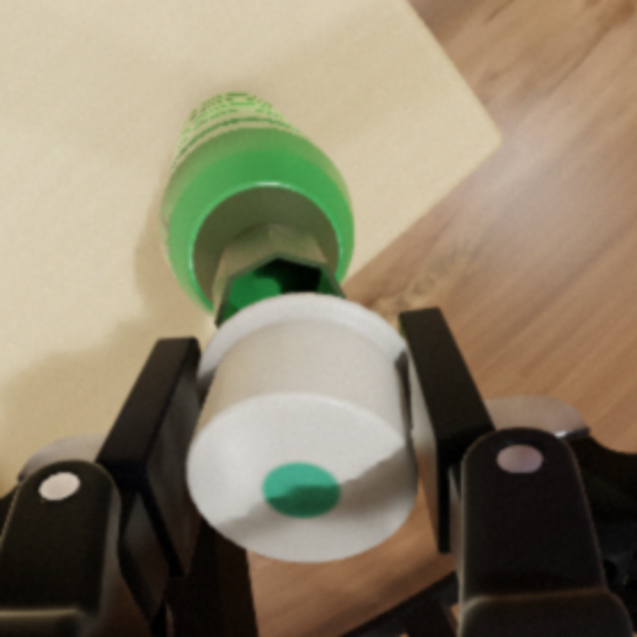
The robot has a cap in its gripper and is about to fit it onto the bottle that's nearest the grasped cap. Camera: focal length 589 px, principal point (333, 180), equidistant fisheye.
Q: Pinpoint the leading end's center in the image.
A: (308, 393)
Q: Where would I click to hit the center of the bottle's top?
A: (283, 315)
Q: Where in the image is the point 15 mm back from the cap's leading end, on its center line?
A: (303, 451)
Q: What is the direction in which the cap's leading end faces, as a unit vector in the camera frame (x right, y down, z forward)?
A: [0.01, -0.22, 0.98]
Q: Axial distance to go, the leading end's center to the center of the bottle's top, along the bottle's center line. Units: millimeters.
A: 34 mm
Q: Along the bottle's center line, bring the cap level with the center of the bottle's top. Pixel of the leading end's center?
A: (281, 305)
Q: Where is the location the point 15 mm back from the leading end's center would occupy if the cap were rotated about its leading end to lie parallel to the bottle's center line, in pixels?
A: (327, 451)
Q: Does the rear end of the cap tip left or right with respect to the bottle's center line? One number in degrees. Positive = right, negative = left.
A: -12
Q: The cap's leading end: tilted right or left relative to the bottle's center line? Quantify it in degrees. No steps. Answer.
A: 12° right
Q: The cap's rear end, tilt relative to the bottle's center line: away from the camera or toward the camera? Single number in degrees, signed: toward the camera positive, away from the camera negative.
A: 4
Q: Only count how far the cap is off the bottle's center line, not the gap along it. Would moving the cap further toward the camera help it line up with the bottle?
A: No
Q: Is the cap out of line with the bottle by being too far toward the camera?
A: Yes
